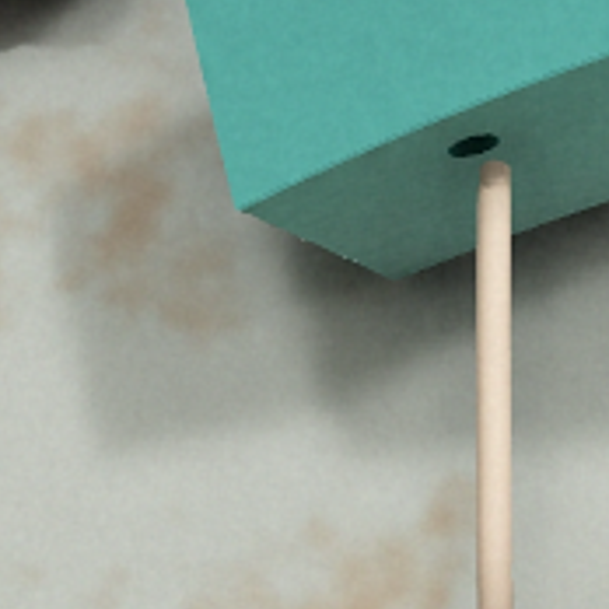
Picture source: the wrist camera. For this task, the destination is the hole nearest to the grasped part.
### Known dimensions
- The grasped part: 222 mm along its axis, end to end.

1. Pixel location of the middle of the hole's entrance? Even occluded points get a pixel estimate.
[473, 146]
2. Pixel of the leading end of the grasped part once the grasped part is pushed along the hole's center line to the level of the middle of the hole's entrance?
[488, 148]
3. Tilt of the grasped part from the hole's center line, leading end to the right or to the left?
Right
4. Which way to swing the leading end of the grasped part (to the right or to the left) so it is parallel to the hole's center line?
Left
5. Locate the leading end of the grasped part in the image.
[494, 166]
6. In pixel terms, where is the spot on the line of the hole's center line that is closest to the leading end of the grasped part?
[479, 164]
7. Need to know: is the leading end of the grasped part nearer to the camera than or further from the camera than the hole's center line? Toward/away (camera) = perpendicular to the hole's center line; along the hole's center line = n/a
Further
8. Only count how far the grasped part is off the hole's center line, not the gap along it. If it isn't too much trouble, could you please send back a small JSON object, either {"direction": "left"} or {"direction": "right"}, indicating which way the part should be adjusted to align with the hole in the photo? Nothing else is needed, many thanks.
{"direction": "left"}
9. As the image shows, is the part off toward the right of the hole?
Yes
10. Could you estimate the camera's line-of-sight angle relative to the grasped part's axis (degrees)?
54°
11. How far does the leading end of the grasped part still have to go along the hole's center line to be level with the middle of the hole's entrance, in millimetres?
2.9 mm
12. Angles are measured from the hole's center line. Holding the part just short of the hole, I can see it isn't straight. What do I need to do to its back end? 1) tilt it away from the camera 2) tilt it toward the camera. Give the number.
1
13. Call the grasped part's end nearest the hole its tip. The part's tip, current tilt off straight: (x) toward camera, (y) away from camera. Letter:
y
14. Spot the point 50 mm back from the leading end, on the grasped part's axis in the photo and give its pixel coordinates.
[502, 503]
